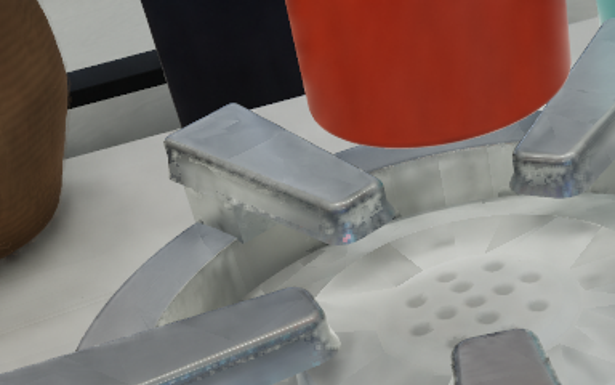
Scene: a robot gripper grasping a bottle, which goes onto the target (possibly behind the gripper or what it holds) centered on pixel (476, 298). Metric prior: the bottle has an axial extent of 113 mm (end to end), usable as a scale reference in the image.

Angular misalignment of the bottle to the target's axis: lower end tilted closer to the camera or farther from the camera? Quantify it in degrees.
2° farther
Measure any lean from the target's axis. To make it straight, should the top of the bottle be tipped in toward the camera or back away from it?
It should be tipped 2 degrees back away from the camera.
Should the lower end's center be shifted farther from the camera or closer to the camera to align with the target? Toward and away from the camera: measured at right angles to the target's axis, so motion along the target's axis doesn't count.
Closer
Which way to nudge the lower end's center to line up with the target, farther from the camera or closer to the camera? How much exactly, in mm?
5.0 mm closer
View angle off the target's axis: 57°
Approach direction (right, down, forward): [0.21, 0.79, 0.58]
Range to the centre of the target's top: 17.8 cm
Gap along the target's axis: 31.4 mm
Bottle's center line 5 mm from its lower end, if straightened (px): (432, 52)
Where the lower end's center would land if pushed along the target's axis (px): (471, 280)
